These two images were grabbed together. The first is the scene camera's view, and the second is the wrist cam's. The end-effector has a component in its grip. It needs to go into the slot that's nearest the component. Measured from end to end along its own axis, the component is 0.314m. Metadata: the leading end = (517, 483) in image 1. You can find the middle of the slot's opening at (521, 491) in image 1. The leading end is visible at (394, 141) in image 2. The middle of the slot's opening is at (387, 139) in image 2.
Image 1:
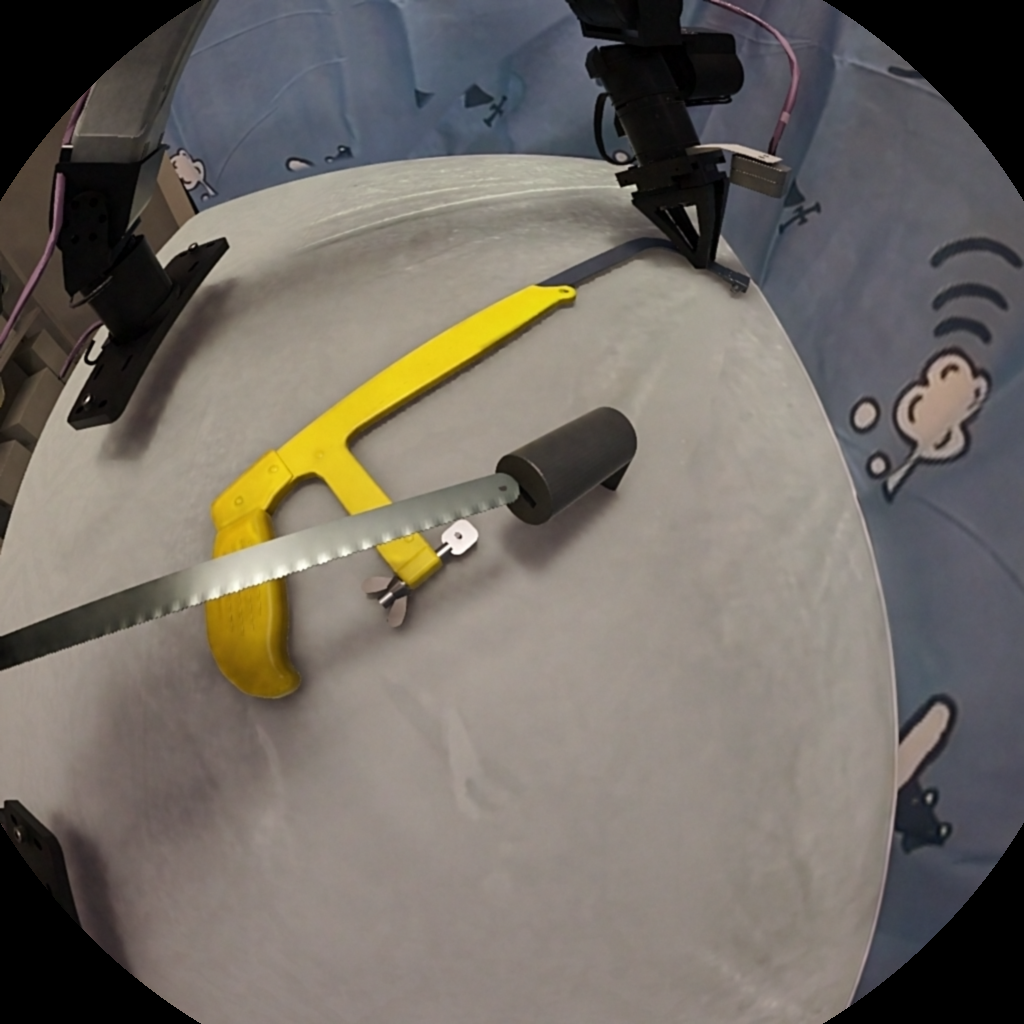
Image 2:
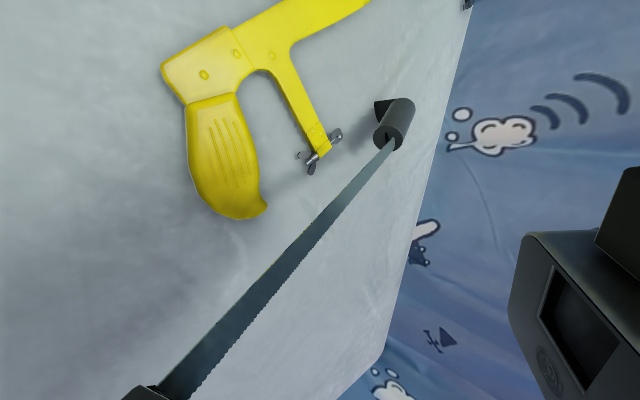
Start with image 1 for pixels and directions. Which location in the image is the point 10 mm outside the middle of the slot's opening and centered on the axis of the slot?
(501, 503)
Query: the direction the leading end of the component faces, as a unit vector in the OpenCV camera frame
[0.84, -0.28, 0.46]
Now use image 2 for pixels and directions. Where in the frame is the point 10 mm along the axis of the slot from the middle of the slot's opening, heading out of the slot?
(384, 145)
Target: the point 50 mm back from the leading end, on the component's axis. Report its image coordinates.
(374, 164)
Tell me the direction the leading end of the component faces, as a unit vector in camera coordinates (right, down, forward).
[0.54, -0.53, 0.66]
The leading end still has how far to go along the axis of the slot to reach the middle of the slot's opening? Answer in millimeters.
5.4 mm
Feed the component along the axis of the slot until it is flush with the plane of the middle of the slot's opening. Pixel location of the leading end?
(396, 138)
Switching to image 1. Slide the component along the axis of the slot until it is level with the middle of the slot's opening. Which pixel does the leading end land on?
(528, 477)
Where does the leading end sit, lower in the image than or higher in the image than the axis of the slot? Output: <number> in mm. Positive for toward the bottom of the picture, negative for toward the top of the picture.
-2.8
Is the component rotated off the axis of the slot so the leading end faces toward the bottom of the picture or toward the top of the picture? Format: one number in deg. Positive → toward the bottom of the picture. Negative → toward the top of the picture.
13
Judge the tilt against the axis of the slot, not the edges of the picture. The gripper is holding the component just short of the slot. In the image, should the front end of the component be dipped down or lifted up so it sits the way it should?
up
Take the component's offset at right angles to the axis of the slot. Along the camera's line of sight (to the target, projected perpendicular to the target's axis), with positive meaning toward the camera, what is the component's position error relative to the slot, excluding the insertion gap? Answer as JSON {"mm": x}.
{"mm": 7.6}
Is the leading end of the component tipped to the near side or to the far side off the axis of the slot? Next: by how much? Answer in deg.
near side, 5 degrees
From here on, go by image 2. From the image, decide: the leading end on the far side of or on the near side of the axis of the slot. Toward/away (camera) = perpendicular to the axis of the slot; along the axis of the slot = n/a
near side
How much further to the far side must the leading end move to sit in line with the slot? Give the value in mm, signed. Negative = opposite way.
4.2
